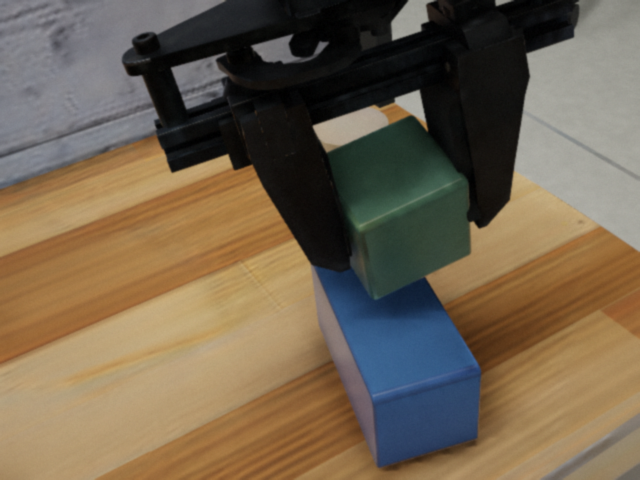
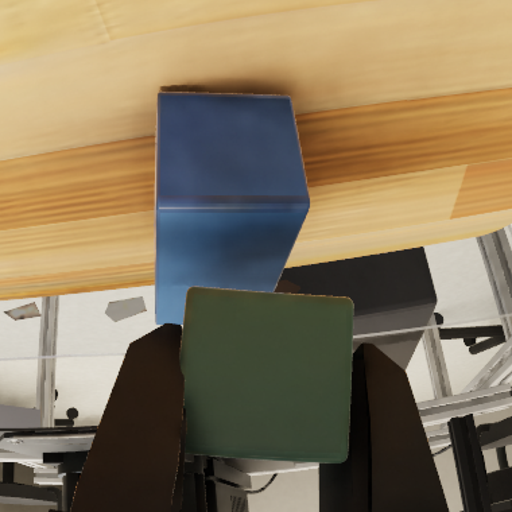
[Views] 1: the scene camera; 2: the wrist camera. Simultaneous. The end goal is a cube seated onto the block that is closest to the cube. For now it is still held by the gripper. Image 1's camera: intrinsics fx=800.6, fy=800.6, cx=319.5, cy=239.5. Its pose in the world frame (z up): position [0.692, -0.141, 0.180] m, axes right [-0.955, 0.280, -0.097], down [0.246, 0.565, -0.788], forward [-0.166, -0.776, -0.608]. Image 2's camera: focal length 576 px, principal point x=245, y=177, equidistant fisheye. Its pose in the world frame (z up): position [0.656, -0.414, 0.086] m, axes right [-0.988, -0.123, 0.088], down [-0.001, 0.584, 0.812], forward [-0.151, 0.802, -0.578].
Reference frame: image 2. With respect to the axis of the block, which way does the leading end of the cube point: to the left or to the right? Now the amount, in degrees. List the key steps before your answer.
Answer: Leading end at x=266, y=307
30 mm back along its center line: x=256, y=455
If it were straight, that would be at x=283, y=453
The difference has a component of 26.8 px to the left
At about 5.34 px/mm, that's 26.8 / 5.34 = 5.0 mm
Its tail end leans asin(5.0 / 30) = 10° that way, so its leading end points to the right
=> right, 10 deg

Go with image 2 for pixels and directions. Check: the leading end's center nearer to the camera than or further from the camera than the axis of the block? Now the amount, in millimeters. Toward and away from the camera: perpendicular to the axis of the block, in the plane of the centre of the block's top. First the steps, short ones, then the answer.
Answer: Image 2: leading end at x=266, y=307, block at x=219, y=278
Image 1: leading end at x=398, y=242, block at x=387, y=306
Let g be the gap along the axis, d the offset away from image 2's camera, and s the offset to the right in image 2
s ≈ 9.5 mm
In image 2 it looks 6.5 mm out along the axis: 0.9 g + 0.43 d - 0.02 s = 6.5
In image 1 it looks 17.5 mm out along the axis: 0.74 g - 0.61 d + 0.3 s = 17.5
Solving: g = 12.0 mm, d = -9.5 mm
=> nearer, 9.5 mm

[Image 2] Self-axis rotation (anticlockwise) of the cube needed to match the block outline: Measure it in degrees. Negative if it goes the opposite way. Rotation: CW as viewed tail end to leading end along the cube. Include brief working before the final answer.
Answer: Across its leading end, its midline runs from x=192, y=301 to x=340, y=311
Matched to the block, that would run from x=191, y=299 to x=338, y=313
So it's rolled about 7° anticlockwise
=> -7

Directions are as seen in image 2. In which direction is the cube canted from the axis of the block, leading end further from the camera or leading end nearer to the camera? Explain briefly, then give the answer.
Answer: If it were straight, the cube would be seen about 68° from end-on
It's seen about 78° from end-on
Its tail end leans 78 - 68 = 10° further from the camera, so its leading end points nearer to the camera
=> nearer

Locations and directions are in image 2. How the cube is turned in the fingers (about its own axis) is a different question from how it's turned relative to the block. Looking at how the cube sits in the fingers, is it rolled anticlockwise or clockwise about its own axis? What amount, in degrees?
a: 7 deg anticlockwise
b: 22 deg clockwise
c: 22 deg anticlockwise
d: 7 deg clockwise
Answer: a
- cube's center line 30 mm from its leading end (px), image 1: x=387, y=169
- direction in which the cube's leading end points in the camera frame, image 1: [0.17, 0.62, 0.77]
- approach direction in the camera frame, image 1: [0.10, 0.79, 0.61]
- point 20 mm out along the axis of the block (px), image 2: x=225, y=363
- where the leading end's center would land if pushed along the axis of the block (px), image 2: x=260, y=255
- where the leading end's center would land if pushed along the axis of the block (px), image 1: x=400, y=275
